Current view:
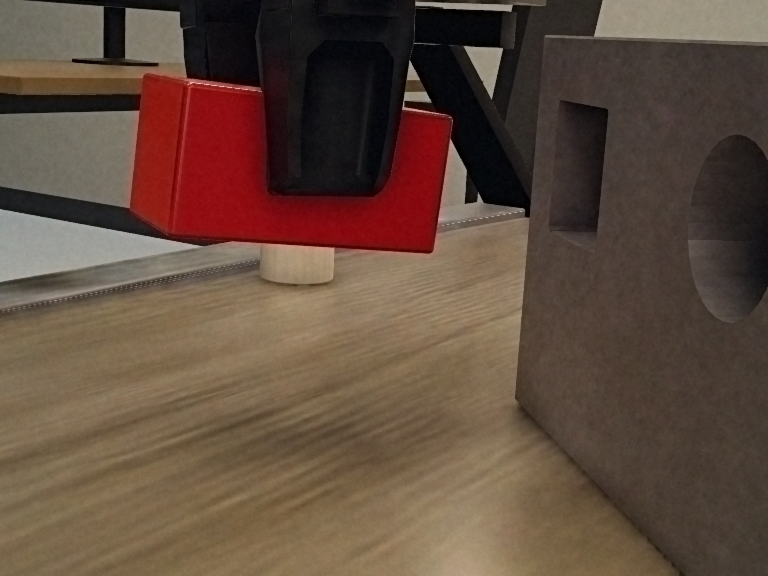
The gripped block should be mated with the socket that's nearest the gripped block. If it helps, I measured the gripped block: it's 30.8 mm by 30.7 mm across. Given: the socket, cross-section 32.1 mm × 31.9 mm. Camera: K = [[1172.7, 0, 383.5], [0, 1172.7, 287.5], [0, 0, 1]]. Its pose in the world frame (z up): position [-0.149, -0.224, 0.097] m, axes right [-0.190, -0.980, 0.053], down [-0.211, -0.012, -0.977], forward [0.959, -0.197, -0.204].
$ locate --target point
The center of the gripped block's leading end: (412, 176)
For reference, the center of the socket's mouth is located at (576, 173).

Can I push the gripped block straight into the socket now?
Not yet. Tilt the gripped block's rear end 3.4° down in the image and 16.7° away from the camera, pivoting on its leading end. Move the gripped block 1.9 mm up in the image and 6.7 mm toward the camera. Then push it straight in.
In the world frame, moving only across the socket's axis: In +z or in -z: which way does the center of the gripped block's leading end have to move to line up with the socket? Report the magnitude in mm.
+z, 2.7 mm
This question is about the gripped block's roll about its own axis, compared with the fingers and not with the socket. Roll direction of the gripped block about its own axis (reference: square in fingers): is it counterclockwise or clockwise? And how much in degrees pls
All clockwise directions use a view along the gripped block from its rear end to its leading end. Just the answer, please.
Clockwise, 5.1°
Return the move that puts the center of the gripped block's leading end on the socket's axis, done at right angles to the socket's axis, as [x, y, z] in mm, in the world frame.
[-6.5, 0.0, 2.7]
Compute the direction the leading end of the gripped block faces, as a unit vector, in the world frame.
[0.28, -0.96, -0.09]
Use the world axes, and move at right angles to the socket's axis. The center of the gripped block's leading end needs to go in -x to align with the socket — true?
Yes
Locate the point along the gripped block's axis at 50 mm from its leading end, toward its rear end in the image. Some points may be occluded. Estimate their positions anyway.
(207, 156)
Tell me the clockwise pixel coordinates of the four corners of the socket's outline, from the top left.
(559, 99), (608, 109), (595, 254), (548, 230)
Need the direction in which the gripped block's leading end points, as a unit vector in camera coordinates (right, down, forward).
[0.88, 0.04, 0.47]
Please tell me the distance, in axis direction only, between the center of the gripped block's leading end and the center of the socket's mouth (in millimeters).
37.3 mm
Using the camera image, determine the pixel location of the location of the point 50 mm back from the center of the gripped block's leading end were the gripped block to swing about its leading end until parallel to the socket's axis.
(193, 170)
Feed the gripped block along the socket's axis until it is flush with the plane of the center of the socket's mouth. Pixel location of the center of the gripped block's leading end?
(566, 181)
